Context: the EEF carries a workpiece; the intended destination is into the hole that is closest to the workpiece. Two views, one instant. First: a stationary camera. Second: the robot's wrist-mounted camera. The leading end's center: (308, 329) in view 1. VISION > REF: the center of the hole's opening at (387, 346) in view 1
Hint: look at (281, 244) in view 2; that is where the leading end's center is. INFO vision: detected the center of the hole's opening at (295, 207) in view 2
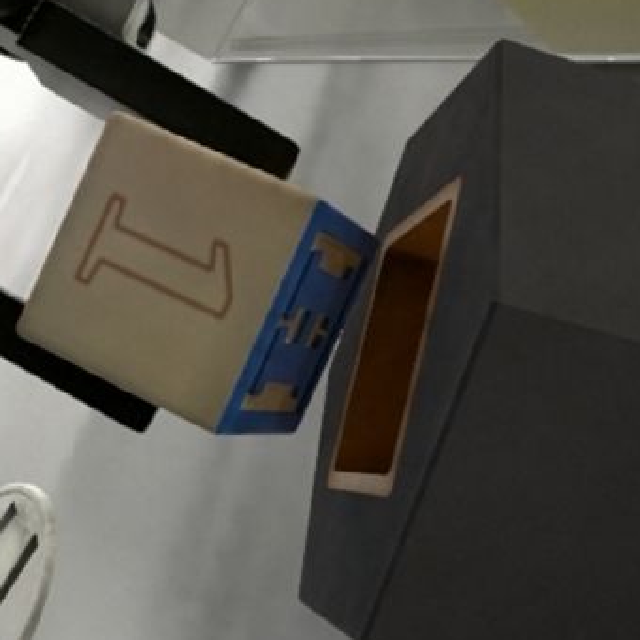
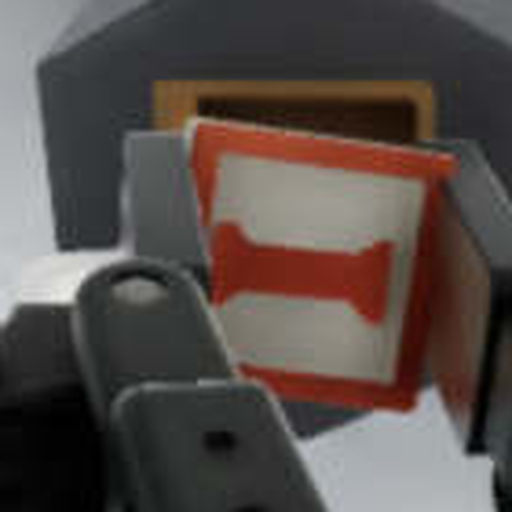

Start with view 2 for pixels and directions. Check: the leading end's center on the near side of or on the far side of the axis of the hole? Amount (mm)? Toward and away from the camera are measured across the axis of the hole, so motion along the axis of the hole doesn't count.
far side, 0.2 mm
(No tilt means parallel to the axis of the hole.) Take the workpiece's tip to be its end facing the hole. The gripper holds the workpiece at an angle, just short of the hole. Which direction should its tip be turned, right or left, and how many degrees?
Right, 7 degrees
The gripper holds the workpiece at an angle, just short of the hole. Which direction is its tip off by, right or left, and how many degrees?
Left, 7 degrees
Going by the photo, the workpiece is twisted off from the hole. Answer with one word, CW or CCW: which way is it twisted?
CW
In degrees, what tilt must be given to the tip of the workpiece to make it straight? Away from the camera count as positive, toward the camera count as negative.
-27°
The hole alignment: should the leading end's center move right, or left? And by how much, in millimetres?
right, 0.5 mm
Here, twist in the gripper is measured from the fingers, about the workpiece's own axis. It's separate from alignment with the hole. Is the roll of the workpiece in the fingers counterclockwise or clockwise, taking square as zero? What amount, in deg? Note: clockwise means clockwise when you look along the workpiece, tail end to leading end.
clockwise, 7°
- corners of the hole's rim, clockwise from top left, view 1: (385, 248), (453, 193), (389, 475), (332, 473)
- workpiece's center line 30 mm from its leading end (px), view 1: (117, 241)
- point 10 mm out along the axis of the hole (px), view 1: (313, 326)
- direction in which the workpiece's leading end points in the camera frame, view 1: [0.87, 0.40, -0.28]
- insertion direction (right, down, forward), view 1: [0.95, 0.26, 0.17]
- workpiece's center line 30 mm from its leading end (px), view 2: (308, 265)
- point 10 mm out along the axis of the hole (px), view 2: (286, 242)
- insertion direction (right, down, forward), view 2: [0.25, -0.36, 0.90]
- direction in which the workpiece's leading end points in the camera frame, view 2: [0.04, 0.06, 1.00]
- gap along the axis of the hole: 10.5 mm
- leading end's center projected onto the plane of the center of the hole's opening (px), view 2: (291, 207)
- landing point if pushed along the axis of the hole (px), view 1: (386, 350)
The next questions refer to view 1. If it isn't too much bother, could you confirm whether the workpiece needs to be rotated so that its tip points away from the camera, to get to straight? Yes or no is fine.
Yes
